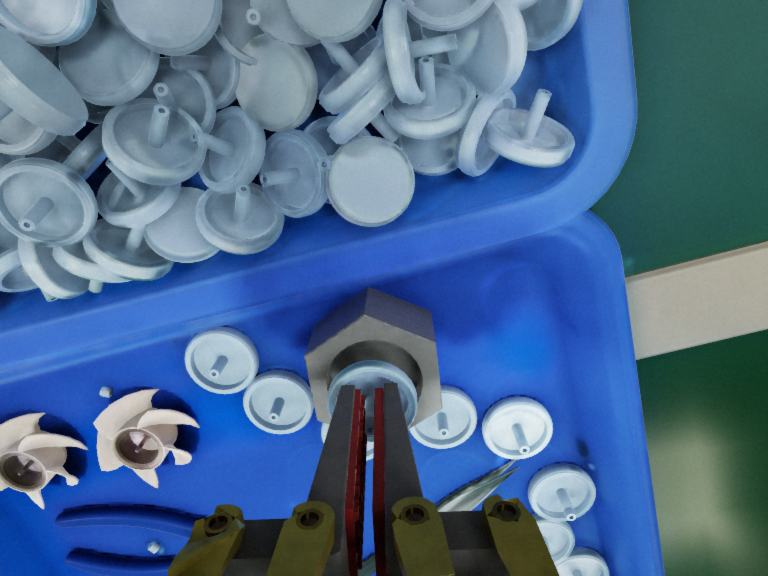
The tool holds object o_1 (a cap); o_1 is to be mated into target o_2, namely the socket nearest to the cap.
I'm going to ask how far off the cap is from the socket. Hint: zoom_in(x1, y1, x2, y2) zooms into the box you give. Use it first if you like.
zoom_in(300, 270, 490, 460)
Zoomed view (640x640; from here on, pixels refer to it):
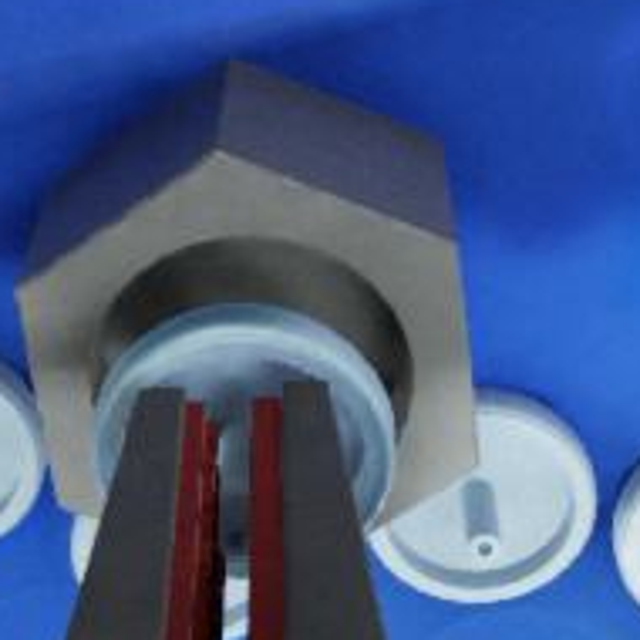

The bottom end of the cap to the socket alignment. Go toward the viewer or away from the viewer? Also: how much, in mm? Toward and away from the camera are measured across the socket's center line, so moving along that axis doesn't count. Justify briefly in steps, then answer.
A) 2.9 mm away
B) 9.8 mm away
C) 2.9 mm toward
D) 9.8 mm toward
Leading end at (245, 424), socket at (250, 382)
Gap along the axis ≈ 13.4 mm
Pushed straight in, it lands at (250, 360)
Its miss has a component of 21.8 px toward the viewer
Scale that way ≈ 7.58 px/mm
Offset = 21.8 / 7.58 = 2.9 mm
So: A

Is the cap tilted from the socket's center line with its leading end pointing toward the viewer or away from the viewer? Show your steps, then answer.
Leading end at (245, 424)
10 mm back along its center line: (240, 482)
If it were straight, that would be at (240, 478)
The difference has a component of 4.2 px away from the viewer
At about 8.32 px/mm, that's 4.2 / 8.32 = 0.5 mm
Its rear end leans asin(0.5 / 10) = 3° that way, so its leading end points toward the viewer
So: Toward

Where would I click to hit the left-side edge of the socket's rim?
(88, 369)

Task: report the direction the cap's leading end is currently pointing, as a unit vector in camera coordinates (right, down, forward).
[0.03, -0.40, 0.92]

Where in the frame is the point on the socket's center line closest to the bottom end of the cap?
(245, 447)
